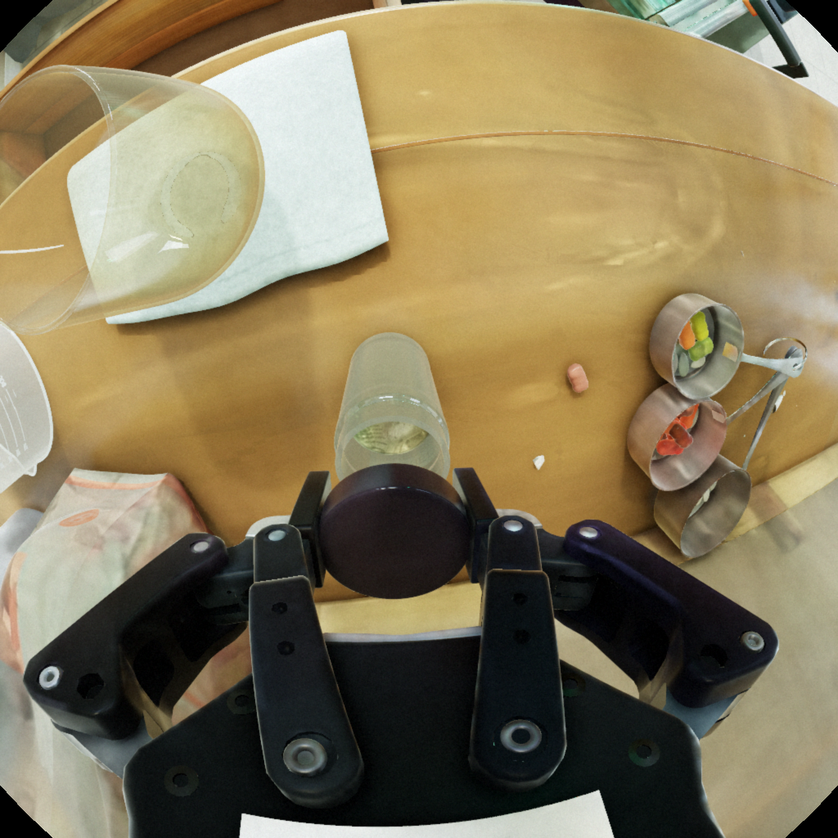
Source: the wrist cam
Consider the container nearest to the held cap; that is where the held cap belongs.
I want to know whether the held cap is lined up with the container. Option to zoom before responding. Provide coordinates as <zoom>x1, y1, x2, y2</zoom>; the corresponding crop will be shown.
<zoom>290, 380, 520, 610</zoom>
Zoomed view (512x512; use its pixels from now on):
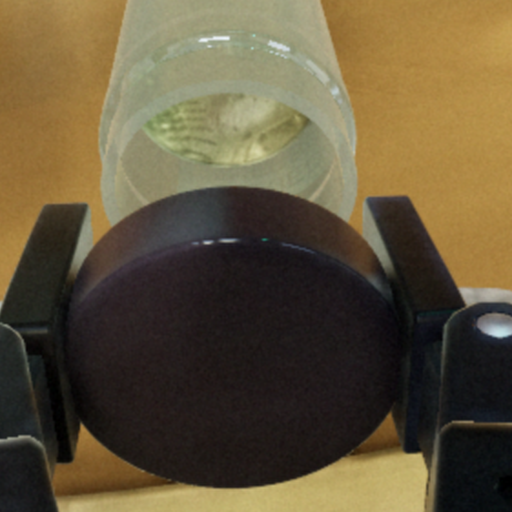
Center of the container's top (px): [229, 193]
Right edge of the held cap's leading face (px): [391, 313]
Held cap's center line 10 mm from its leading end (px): [233, 371]
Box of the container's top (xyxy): [103, 81, 357, 286]
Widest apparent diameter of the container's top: 256 px
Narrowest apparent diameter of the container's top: 205 px
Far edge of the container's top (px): [233, 288]
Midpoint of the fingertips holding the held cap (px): [228, 252]
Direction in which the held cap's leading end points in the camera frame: [-0.08, -0.41, 0.91]
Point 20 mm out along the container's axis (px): [233, 283]
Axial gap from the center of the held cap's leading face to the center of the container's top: 19.2 mm
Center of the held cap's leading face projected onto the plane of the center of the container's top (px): [228, 234]
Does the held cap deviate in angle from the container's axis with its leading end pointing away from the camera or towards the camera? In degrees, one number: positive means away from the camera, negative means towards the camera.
5
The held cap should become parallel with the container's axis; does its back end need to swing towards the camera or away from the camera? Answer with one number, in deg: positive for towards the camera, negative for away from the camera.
-5
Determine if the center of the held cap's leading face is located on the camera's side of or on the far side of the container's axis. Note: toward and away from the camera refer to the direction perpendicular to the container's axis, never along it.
Far side
